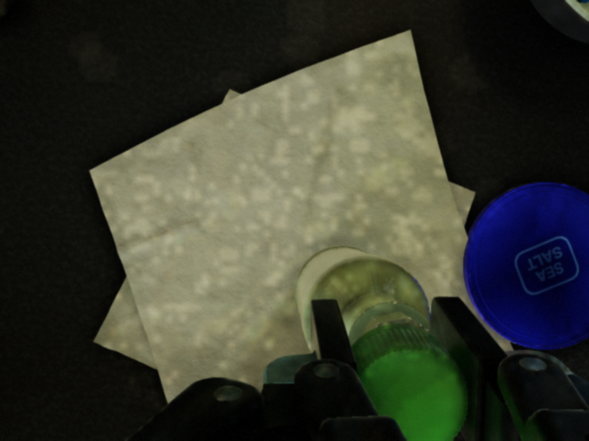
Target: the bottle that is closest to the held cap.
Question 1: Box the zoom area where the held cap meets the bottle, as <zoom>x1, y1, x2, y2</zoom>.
<zoom>240, 191, 490, 441</zoom>
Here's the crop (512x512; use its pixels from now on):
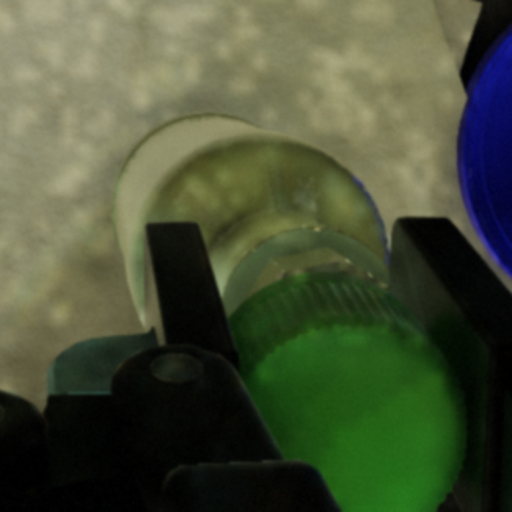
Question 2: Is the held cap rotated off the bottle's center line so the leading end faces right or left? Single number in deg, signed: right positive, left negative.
0
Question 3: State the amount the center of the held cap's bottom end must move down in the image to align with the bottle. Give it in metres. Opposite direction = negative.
0.000
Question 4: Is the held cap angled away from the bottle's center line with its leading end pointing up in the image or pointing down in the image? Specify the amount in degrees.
9° up
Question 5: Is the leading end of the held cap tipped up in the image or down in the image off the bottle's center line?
Up
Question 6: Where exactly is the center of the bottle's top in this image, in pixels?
[329, 340]
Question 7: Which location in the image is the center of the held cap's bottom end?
[318, 381]
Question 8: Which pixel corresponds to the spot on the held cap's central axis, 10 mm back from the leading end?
[336, 417]
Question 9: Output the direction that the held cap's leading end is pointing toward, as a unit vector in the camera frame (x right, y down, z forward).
[-0.04, -0.15, 0.99]
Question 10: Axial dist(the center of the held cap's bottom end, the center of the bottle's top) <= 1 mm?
No
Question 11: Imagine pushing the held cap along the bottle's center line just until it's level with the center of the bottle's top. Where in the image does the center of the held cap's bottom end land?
[282, 338]
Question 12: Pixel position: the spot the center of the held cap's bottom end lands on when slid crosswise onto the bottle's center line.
[373, 382]
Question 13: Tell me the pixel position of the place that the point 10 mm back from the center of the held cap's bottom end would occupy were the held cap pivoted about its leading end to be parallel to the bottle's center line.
[337, 403]
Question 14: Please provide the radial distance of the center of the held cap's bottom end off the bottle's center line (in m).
0.006
